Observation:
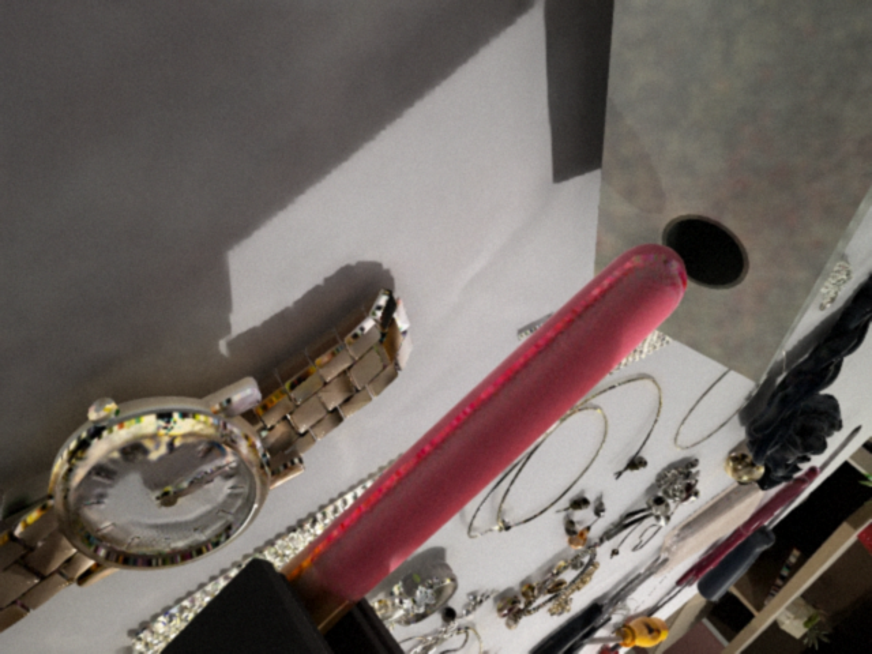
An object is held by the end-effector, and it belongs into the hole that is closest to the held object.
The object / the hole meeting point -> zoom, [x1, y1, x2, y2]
[450, 90, 840, 480]
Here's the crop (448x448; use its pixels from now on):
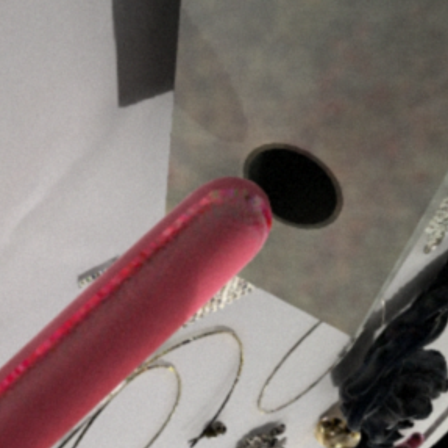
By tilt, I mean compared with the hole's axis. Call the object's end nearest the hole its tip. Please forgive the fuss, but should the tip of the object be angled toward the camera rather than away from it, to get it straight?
No
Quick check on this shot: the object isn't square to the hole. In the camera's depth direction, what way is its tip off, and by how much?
Toward the camera, 15.5°
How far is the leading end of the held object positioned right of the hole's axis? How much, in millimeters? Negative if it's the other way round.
-3.1
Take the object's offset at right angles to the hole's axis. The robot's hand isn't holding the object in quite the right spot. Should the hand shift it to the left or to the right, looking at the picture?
It should shift it to the right.
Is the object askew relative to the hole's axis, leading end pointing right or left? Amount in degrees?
Right, 10.1 deg
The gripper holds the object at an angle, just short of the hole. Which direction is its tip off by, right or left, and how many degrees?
Right, 10.1 degrees
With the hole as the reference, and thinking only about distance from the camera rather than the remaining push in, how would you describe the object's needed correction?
Further from the camera
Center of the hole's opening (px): x=290, y=188
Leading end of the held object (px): x=258, y=190
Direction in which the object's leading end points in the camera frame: [0.74, -0.67, 0.02]
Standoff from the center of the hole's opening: 3.8 mm
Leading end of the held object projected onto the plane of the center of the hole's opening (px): x=273, y=172
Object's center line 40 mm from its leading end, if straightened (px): x=82, y=423
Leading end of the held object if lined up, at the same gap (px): x=276, y=207
